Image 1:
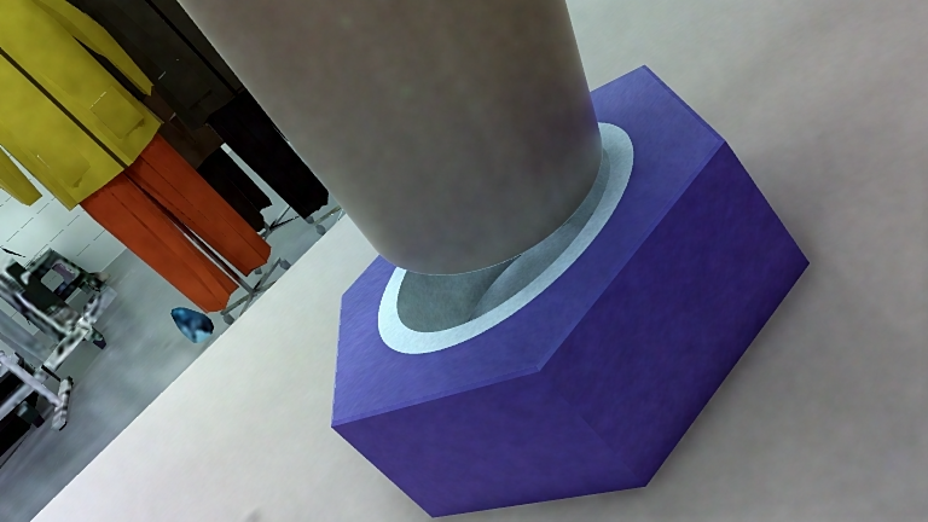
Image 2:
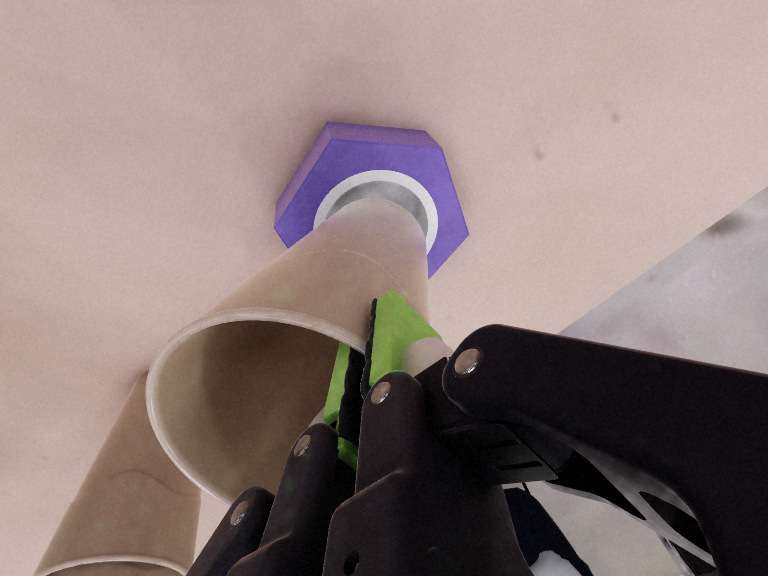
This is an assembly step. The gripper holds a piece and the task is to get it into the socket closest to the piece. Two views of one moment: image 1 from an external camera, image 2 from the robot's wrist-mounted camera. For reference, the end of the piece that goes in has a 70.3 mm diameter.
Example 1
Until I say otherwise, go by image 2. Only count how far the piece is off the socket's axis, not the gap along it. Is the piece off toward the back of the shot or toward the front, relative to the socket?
Toward the back
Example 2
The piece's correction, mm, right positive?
4.2 mm
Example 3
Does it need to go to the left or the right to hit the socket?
right
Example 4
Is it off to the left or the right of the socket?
left
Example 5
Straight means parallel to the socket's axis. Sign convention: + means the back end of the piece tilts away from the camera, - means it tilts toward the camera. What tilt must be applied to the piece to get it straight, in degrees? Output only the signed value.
+14
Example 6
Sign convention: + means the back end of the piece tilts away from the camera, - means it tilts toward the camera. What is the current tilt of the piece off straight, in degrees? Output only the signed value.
-14
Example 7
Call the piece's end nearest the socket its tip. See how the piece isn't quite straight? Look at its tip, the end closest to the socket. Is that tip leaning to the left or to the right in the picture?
Right
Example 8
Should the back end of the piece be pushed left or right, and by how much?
Right, 16°
